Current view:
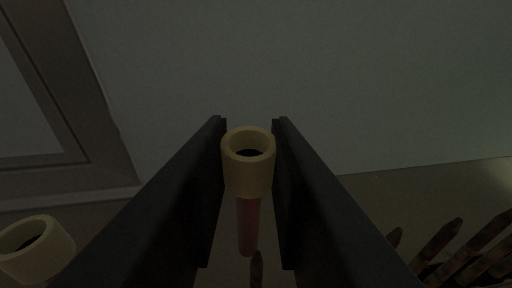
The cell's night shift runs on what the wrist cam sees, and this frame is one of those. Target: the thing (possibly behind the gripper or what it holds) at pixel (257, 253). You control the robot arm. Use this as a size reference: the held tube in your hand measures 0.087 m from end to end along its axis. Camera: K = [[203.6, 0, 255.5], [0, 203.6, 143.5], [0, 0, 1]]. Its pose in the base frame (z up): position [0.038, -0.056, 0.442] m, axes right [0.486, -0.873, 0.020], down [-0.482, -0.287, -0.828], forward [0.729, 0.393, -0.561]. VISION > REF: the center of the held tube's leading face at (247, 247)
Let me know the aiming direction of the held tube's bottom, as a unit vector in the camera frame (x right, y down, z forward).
[-0.03, 0.77, 0.63]

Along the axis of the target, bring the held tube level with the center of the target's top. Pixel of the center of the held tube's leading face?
(247, 247)

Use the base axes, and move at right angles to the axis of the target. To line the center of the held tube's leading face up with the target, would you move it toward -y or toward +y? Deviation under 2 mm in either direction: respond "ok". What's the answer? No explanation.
-y

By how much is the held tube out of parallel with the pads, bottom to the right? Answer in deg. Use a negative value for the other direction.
0

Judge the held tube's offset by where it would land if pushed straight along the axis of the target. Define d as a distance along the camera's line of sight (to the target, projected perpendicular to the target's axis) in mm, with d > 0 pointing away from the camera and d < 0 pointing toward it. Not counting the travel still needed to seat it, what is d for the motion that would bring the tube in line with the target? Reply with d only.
-3.4

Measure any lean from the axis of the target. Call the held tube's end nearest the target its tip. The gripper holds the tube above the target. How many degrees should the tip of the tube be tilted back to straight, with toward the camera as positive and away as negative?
+5°

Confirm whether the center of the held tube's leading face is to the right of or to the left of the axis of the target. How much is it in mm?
Left, 6.0 mm

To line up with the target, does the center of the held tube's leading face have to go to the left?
No

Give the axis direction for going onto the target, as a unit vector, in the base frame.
[0.00, 0.00, -1.00]

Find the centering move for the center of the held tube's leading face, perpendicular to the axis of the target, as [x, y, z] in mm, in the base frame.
[-0.1, -6.9, 0.0]
